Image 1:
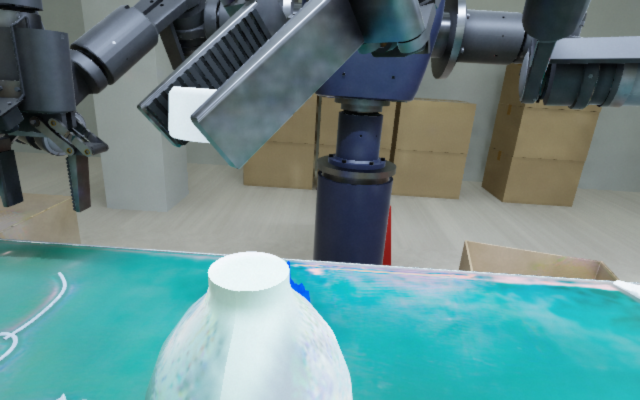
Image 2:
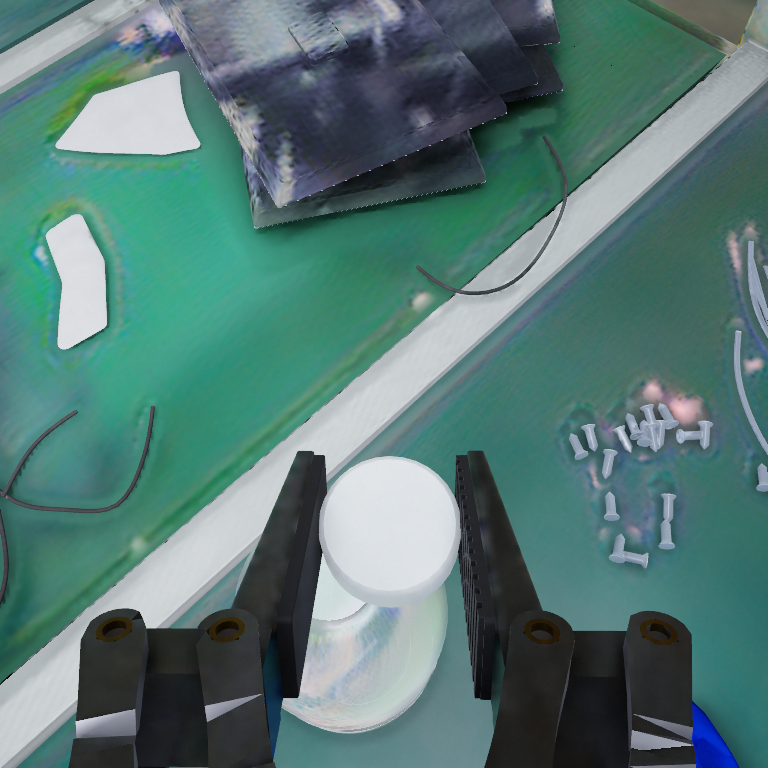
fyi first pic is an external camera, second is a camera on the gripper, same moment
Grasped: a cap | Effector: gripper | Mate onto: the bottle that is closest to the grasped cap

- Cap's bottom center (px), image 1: (220, 137)
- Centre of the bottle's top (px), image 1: (249, 269)
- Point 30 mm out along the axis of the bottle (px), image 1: (249, 193)
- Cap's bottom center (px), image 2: (390, 537)
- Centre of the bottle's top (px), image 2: (330, 572)
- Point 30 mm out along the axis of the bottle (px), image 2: (319, 549)
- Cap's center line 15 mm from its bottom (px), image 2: (389, 524)
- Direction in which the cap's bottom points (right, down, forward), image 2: [0.02, 0.41, 0.91]
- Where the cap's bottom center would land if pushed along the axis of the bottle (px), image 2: (395, 574)
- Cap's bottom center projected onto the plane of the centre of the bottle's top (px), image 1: (222, 249)

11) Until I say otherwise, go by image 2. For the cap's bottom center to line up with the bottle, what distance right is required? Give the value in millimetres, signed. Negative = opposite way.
-21

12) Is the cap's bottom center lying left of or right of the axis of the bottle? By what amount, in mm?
Right, 21 mm

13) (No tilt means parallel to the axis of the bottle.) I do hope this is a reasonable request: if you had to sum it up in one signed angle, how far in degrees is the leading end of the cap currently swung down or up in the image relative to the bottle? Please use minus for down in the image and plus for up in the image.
+3°

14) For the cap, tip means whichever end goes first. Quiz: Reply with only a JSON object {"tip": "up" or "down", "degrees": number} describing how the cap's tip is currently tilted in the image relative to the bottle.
{"tip": "up", "degrees": 3}

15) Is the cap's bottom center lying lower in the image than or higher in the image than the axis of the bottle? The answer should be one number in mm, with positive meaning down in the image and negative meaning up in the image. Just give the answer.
1

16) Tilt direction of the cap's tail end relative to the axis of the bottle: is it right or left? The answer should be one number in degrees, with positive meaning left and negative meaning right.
-1

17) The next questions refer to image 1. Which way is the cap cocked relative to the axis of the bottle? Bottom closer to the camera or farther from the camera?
Closer

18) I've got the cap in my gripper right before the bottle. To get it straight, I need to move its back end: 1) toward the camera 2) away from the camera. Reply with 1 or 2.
1
